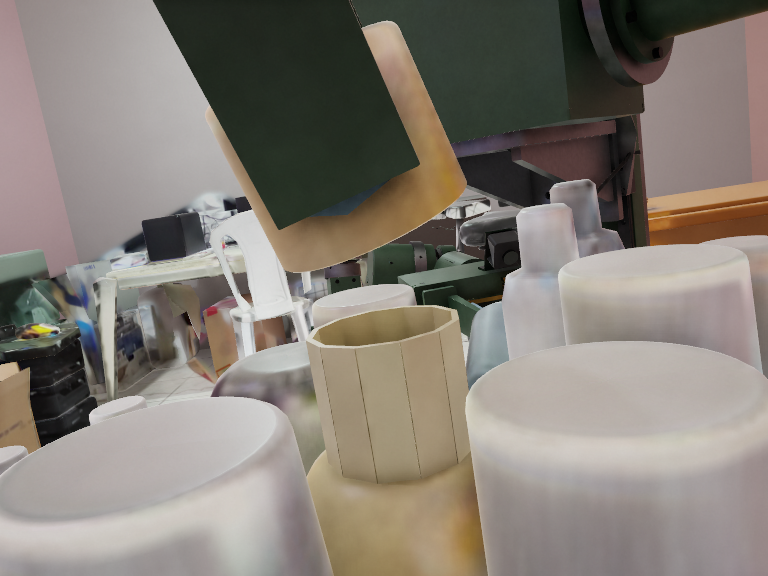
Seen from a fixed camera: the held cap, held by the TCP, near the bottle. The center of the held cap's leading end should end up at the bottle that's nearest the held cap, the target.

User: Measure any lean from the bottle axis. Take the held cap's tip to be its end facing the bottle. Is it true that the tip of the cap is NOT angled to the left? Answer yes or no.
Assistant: yes
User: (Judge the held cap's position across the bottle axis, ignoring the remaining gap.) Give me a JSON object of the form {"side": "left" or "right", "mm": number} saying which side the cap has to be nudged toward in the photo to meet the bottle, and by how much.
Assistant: {"side": "left", "mm": 1}
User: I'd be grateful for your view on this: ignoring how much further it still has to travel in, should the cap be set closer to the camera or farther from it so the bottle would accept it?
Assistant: farther
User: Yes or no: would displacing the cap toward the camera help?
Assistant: No
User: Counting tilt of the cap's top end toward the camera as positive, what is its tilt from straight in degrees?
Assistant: 8°
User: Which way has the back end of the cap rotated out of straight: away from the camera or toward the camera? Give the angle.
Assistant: Toward the camera, 8°
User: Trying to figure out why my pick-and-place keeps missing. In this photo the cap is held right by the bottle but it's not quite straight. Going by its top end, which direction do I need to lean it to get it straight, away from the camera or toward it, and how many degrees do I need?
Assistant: Away from the camera, 8°
